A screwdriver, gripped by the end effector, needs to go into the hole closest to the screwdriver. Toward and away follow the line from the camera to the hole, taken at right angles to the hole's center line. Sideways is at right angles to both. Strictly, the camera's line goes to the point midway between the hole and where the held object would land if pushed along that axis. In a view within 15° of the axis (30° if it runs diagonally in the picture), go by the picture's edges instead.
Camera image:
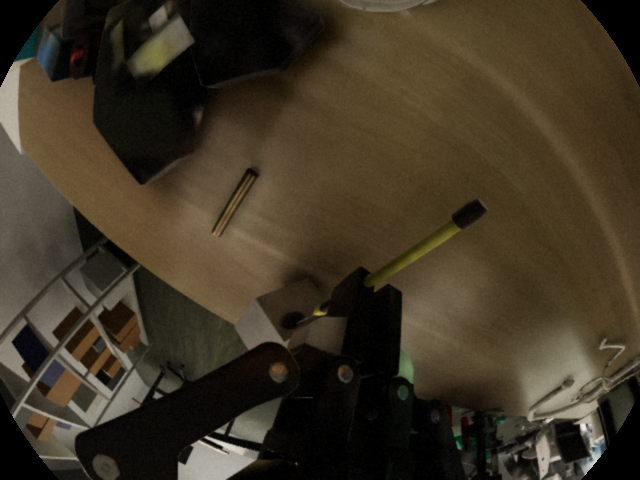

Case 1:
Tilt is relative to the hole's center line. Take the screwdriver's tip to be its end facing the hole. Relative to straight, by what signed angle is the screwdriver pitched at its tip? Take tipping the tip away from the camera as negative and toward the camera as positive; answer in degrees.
-10.3°
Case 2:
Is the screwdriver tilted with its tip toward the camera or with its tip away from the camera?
It's tilted 10.3° with its tip away from the camera.
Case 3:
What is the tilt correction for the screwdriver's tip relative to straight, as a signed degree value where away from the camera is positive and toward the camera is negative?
-10.3°
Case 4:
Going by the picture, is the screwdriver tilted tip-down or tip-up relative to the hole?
tip-up
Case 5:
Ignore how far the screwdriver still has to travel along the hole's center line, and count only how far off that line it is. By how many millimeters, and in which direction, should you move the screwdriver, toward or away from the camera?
5.7 mm away from the camera
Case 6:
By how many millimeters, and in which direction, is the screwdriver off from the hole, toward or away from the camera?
5.7 mm toward the camera
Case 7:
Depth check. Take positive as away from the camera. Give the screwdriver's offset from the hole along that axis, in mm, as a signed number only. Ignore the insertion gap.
-5.7
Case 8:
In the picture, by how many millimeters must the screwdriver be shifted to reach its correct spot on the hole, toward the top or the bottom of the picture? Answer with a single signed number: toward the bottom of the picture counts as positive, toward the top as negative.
-2.6 mm
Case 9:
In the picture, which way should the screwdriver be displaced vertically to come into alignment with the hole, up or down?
Up
